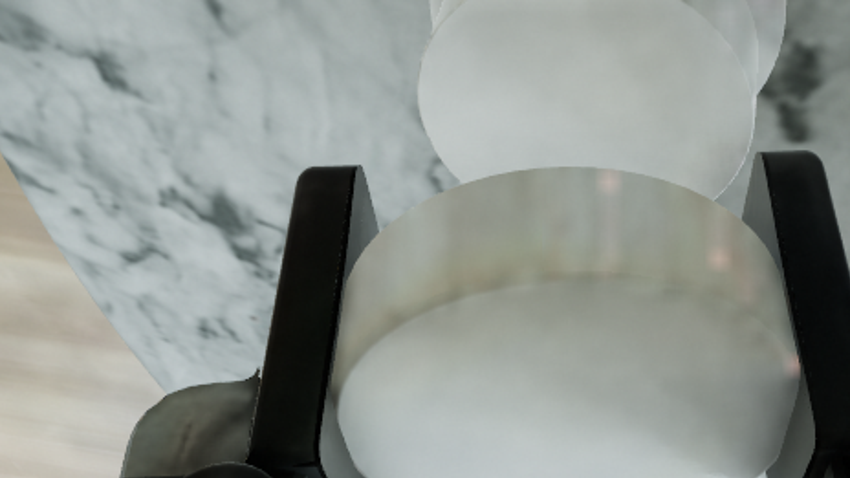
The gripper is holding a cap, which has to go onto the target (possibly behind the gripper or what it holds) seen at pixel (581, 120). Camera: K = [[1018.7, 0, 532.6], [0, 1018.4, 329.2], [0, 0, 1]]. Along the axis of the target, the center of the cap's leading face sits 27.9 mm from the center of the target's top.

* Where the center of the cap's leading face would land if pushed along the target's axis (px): (596, 152)

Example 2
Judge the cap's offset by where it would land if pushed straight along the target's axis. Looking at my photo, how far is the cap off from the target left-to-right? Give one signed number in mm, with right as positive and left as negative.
+2.6 mm

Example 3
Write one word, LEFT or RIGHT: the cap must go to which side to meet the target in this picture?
LEFT
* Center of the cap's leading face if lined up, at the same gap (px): (543, 297)

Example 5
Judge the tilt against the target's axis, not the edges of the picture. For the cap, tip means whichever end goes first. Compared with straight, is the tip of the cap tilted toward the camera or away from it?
The tip is tilted 2° away from the camera.

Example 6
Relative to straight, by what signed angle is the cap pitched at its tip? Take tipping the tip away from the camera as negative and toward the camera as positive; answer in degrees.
-2°
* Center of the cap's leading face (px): (562, 328)
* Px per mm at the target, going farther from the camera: 6.5
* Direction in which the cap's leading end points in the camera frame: [-0.01, -0.78, 0.63]

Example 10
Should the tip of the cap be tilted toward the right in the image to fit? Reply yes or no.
yes

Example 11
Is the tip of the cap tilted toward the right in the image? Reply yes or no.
no

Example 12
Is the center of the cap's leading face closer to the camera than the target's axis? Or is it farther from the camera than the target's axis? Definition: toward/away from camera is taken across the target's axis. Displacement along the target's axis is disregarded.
Farther

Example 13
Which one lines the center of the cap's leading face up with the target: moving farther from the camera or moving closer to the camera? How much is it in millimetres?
4.5 mm closer
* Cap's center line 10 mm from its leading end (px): (565, 406)
